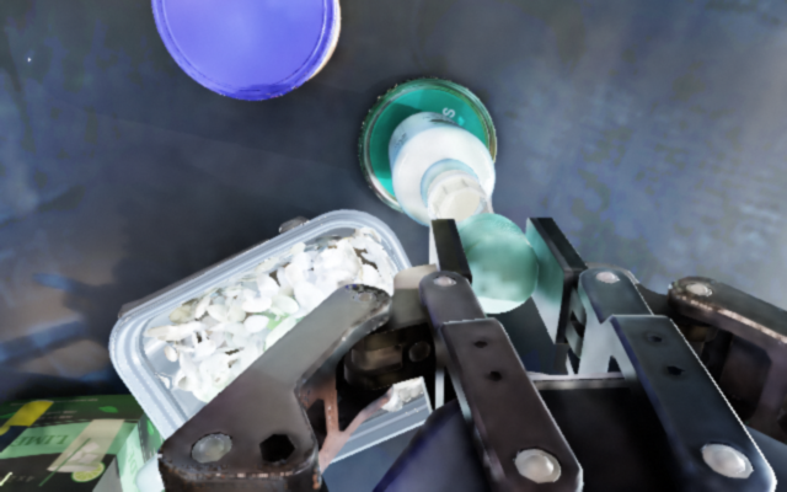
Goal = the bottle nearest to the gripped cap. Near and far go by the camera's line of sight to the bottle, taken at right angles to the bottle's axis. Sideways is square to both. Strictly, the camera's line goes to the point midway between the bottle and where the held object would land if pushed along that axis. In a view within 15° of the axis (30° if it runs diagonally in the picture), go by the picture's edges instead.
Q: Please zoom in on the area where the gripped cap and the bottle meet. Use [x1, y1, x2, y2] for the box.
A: [360, 190, 510, 340]
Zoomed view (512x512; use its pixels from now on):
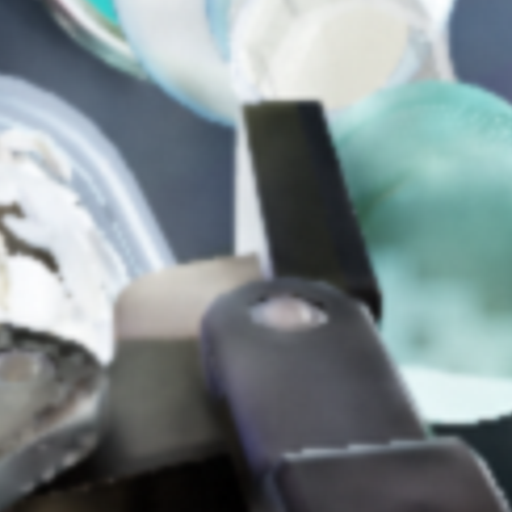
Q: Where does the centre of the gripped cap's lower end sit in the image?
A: (424, 206)
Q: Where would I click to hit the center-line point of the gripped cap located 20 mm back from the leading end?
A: (466, 290)
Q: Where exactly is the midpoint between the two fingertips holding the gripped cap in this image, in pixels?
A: (433, 197)
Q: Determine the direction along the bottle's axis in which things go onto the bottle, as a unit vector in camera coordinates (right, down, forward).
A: [-0.03, -0.31, 0.95]
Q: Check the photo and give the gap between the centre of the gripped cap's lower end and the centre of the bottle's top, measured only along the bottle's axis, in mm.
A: 20.0 mm
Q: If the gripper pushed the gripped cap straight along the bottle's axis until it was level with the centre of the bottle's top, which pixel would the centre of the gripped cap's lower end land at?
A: (388, 145)
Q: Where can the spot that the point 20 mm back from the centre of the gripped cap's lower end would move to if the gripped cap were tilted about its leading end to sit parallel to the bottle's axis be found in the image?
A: (468, 281)
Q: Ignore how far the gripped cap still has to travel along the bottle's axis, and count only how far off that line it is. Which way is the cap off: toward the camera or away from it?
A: Away from the camera, 6.8 mm.
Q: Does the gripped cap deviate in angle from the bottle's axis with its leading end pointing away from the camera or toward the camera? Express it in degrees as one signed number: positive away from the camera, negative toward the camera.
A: -2
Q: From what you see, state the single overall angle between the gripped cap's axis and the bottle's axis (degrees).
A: 2°
